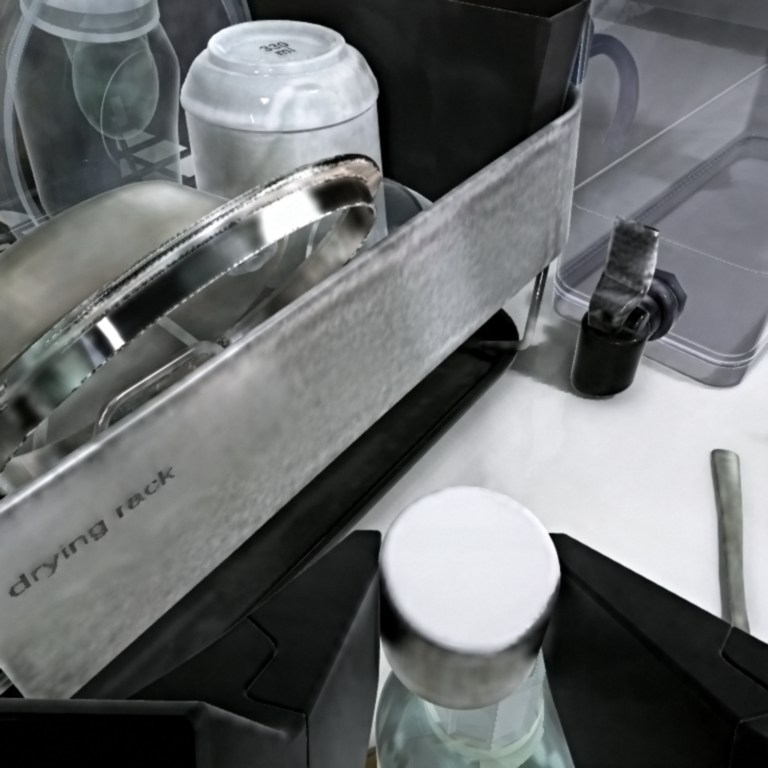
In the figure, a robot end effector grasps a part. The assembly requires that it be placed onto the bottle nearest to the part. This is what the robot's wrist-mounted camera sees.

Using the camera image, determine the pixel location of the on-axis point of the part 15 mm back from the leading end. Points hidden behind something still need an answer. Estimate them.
(465, 582)
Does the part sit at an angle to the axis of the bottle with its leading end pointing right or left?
left
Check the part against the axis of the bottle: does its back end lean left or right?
right
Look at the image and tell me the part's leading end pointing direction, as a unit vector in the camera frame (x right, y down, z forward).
[0.02, 0.65, 0.76]
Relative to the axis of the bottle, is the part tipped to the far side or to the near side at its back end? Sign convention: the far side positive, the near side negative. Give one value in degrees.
-7
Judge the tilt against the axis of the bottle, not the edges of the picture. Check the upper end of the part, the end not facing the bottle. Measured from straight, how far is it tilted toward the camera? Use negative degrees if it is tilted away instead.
7°
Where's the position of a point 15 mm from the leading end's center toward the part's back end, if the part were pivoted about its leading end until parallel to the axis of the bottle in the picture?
(464, 568)
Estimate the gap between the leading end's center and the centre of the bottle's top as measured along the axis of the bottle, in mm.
3.6 mm
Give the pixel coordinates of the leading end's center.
(459, 627)
